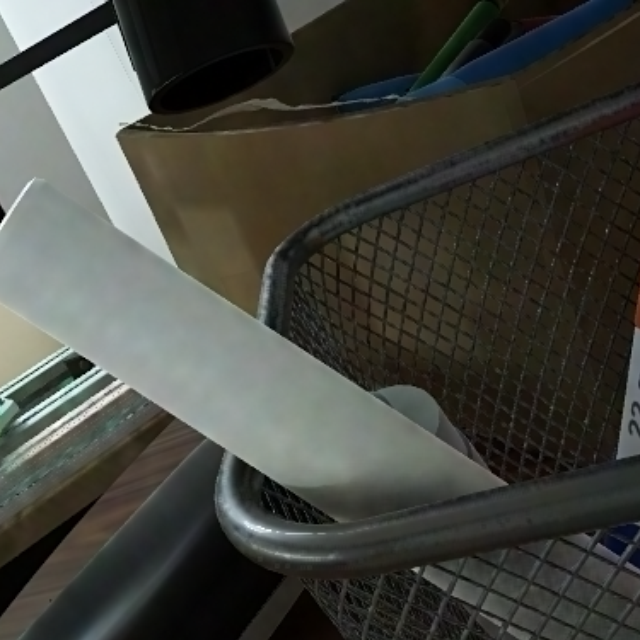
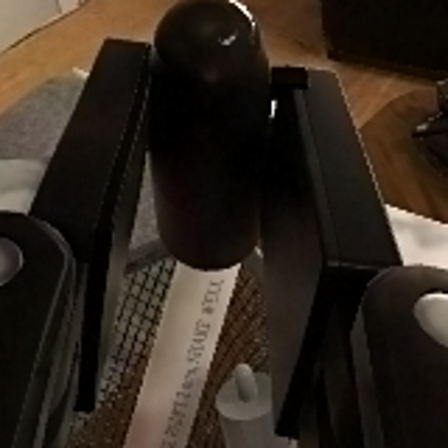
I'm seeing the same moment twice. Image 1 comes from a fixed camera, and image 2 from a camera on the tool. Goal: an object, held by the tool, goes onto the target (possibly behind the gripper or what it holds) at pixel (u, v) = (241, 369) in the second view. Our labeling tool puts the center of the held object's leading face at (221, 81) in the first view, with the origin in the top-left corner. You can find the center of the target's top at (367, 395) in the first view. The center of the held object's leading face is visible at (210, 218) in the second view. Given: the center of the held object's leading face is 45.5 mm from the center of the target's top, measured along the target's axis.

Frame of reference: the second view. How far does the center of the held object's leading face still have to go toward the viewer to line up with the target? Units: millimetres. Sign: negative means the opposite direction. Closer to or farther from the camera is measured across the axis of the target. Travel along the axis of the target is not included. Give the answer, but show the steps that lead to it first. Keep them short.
The second view: lower end at (210, 218), target at (241, 369)
The first view: lower end at (221, 81), target at (367, 395)
Let g be the gap along the axis, d the offset away from the second view's camera, and s the offset to the right in the second view
s ≈ 2.2 mm
In the second view it looks 23.8 mm out along the axis: 0.57 g + 0.82 d - 0.01 s = 23.8
In the first view it looks 41.4 mm out along the axis: 0.87 g - 0.45 d + 0.19 s = 41.4
Solving: g = 45.7 mm, d = -2.7 mm
Answer: -2.7
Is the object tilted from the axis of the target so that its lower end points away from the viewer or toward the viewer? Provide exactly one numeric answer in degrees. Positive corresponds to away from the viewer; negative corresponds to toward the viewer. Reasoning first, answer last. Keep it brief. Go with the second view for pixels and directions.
If it were straight, the object would be seen about 47° from end-on
It's seen about 24° from end-on
Its top leans 47 - 24 = 23° toward the viewer, so its lower end points away from the viewer
Answer: 23
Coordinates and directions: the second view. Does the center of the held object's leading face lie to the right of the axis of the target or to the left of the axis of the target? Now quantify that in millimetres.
2.2 mm right
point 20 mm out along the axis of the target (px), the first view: (311, 267)
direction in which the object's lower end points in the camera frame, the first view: [0.33, 0.94, -0.04]
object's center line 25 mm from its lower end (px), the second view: (209, 146)
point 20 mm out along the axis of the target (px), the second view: (223, 306)
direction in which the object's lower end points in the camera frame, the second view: [0.02, 0.61, 0.79]
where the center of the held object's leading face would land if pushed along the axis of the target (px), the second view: (254, 376)
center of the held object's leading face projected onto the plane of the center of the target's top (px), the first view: (355, 387)
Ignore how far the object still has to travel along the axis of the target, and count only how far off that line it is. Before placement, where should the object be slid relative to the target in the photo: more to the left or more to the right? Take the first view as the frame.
It should be slid more to the right.
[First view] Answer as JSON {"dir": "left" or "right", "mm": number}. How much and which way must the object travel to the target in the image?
{"dir": "right", "mm": 1.0}
